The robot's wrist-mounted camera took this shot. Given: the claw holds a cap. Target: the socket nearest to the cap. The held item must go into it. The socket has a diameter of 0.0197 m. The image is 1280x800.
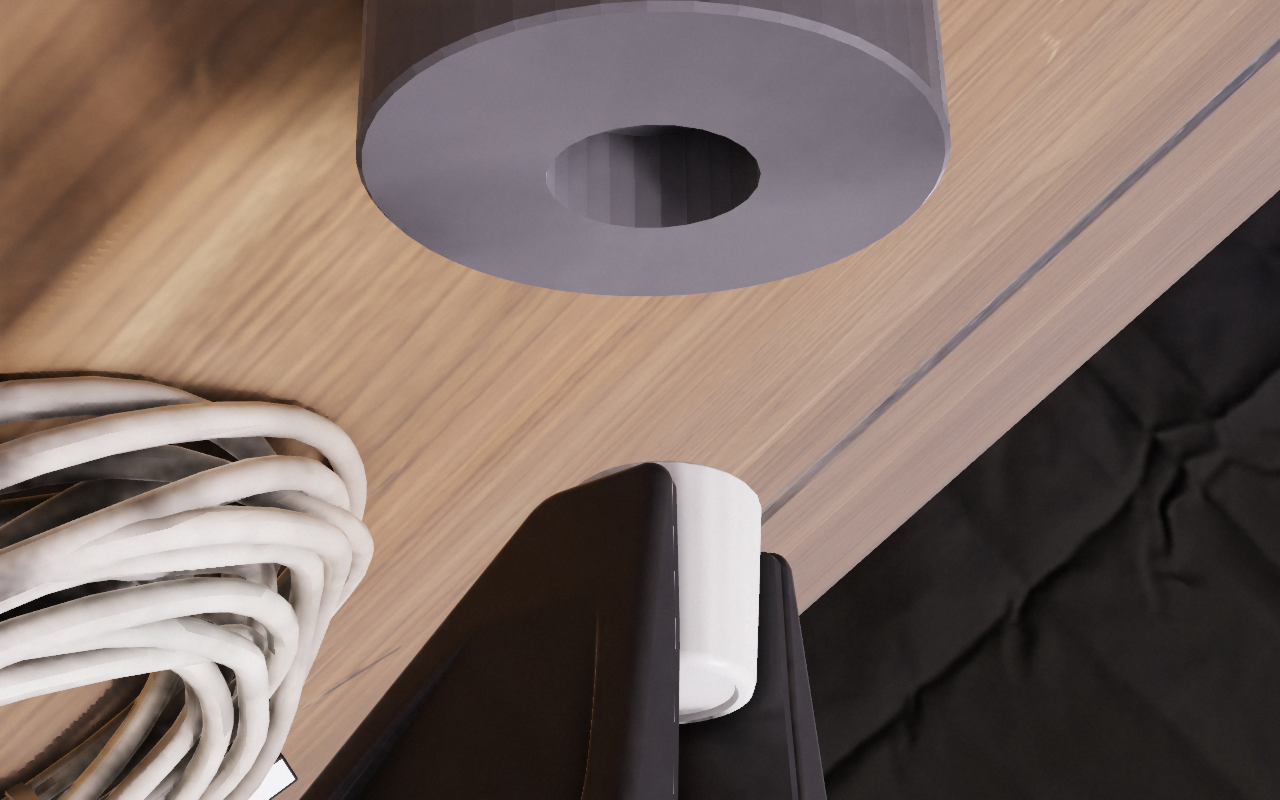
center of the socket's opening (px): [653, 179]
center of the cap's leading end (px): [661, 507]
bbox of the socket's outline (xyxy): [546, 125, 760, 227]
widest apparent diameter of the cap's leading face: 198 px
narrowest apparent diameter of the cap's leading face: 95 px
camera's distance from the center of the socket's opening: 13.9 cm
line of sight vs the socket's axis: 61.7 deg
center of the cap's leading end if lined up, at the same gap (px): [660, 502]
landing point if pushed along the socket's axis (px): [654, 188]
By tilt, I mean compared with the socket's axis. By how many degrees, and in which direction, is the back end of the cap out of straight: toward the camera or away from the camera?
12.8°, toward the camera
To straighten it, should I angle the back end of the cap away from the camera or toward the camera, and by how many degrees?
Away from the camera, 12.8 degrees
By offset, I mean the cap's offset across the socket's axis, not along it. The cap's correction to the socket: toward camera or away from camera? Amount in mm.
Toward camera, 1.6 mm.
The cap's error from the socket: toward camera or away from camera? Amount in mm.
Away from camera, 1.6 mm.
